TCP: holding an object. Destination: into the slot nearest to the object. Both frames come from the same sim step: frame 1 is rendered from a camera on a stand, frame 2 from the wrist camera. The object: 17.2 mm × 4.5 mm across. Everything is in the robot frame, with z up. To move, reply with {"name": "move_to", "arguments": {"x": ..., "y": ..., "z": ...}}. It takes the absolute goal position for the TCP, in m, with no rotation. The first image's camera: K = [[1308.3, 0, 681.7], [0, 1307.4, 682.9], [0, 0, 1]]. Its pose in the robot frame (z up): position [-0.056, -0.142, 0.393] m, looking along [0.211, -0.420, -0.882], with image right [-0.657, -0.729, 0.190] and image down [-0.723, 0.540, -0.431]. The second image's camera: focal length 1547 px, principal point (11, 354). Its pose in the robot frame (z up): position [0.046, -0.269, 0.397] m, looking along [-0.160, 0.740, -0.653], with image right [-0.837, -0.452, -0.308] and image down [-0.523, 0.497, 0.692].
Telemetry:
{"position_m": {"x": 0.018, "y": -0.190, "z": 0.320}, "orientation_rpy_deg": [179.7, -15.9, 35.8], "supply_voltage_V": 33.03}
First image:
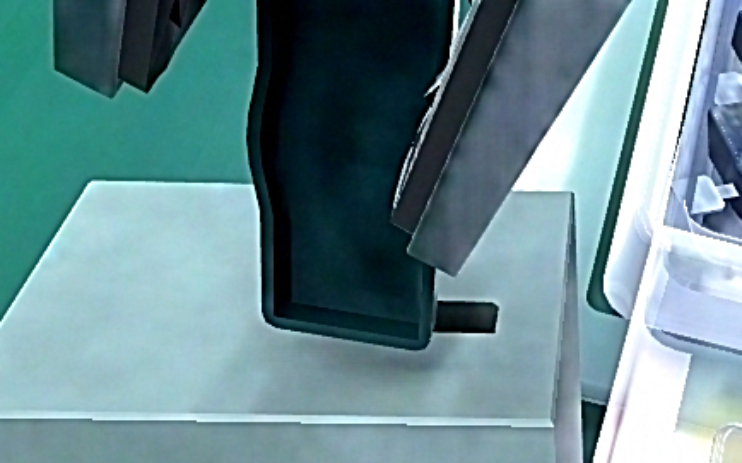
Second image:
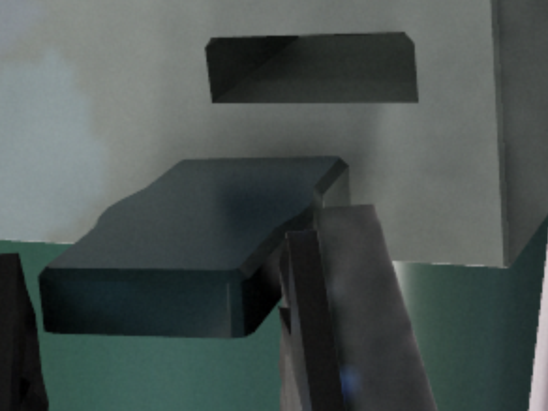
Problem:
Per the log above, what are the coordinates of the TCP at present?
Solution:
{"x": 0.018, "y": -0.190, "z": 0.320}

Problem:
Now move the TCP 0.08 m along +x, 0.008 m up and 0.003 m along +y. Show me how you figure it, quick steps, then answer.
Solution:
Now at {"x": 0.018, "y": -0.190, "z": 0.320}
Move by {"x": 0.080, "y": 0.003, "z": 0.008}
x: 0.018 + 0.080 = 0.098
y: -0.190 + 0.003 = -0.187
z: 0.320 + 0.008 = 0.328
Answer: {"name": "move_to", "arguments": {"x": 0.098, "y": -0.187, "z": 0.328}}

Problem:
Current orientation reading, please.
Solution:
[179.7, -15.9, 35.8]

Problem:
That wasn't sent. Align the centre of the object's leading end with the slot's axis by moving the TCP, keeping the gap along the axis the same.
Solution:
{"name": "move_to", "arguments": {"x": 0.022, "y": -0.198, "z": 0.318}}
